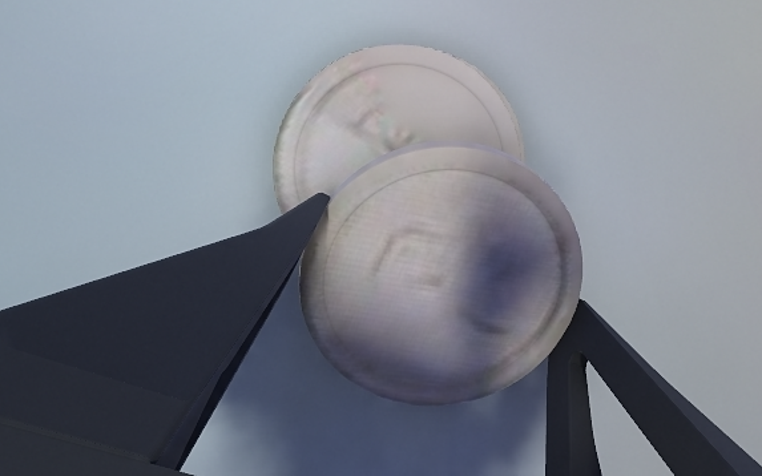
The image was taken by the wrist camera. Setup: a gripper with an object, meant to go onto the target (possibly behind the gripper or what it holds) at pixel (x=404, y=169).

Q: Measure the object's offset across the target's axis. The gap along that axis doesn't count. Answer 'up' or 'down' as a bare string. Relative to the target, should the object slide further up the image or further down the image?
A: up
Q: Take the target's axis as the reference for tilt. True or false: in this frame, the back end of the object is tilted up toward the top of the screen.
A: False
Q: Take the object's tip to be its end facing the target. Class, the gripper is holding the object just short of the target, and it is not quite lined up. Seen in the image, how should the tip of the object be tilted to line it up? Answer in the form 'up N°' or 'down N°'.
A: down 9.3°
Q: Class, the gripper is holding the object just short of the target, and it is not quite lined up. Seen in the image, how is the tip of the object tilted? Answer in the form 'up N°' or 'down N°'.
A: up 9.3°
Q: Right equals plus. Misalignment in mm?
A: 10.4 mm
